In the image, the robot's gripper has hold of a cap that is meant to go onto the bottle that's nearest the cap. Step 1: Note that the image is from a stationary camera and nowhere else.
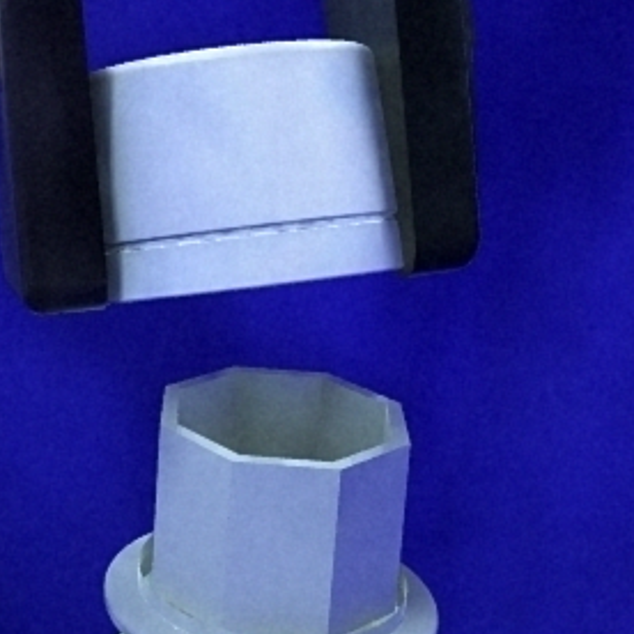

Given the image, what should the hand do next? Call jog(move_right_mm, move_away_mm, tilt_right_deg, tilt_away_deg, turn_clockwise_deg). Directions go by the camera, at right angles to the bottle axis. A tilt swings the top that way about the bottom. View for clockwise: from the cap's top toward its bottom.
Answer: jog(4.6, 1.3, 11, -17, 0)

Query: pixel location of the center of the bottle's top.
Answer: [283, 414]

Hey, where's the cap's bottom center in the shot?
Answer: [242, 288]

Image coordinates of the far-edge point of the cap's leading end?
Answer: [254, 284]

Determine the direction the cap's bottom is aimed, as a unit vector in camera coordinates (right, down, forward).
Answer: [0.12, 0.99, -0.10]

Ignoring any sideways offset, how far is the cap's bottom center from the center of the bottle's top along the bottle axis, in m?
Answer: 0.013 m

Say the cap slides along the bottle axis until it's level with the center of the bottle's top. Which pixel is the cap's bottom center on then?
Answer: [234, 415]

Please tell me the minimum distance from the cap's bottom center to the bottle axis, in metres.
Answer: 0.005
